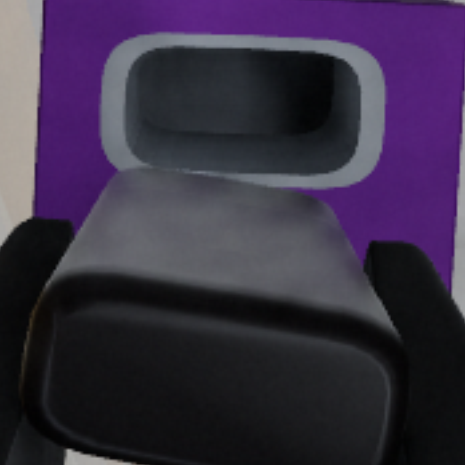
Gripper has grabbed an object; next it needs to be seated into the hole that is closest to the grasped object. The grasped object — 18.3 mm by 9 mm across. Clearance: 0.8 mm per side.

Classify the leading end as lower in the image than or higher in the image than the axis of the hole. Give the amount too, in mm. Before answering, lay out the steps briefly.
Leading end at (216, 233), hole at (242, 110)
Gap along the axis ≈ 14.4 mm
Pushed straight in, it lands at (215, 207)
Its miss has a component of 96.6 px toward the bottom of the picture
Scale that way ≈ 11.79 px/mm
Offset = 96.6 / 11.79 = 8.2 mm
So: lower, 8.2 mm
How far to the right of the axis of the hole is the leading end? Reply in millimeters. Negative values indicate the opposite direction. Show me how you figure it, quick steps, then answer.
Leading end at (216, 233), hole at (242, 110)
Gap along the axis ≈ 14.4 mm
Pushed straight in, it lands at (215, 207)
Its miss has a component of 26.0 px to the left
Scale that way ≈ 11.88 px/mm
Offset = 26.0 / 11.88 = 2.2 mm
So: -2.2
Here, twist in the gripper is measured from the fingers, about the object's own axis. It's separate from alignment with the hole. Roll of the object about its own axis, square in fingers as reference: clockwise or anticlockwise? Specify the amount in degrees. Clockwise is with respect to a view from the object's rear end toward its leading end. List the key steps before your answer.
Across its leading end, its midline runs from (100, 211) to (334, 255)
Square in the fingers, that would run from (98, 225) to (336, 242)
So it's rolled about 7° clockwise
So: clockwise, 7 deg
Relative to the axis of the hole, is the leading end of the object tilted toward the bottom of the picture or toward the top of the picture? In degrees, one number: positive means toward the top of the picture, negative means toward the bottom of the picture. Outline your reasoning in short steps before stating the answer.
Leading end at (216, 233)
50 mm back along its center line: (215, 356)
If it were straight, that would be at (224, 384)
The difference has a component of 28.2 px toward the top of the picture
At about 19.44 px/mm, that's 28.2 / 19.44 = 1.5 mm
Its rear end leans asin(1.5 / 50) = 2° that way, so its leading end points toward the bottom of the picture
So: -2
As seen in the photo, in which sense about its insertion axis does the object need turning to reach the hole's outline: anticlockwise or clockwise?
anticlockwise
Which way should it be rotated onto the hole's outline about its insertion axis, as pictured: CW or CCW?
CCW
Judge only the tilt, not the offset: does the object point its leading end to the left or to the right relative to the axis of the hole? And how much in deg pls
right, 1 deg
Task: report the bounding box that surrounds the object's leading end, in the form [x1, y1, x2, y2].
[97, 164, 337, 302]
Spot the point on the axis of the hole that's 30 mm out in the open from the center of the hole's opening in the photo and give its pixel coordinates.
(251, 149)
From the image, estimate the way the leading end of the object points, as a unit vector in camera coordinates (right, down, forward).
[0.06, -0.04, 1.00]
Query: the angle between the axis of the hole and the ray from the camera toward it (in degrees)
5 deg
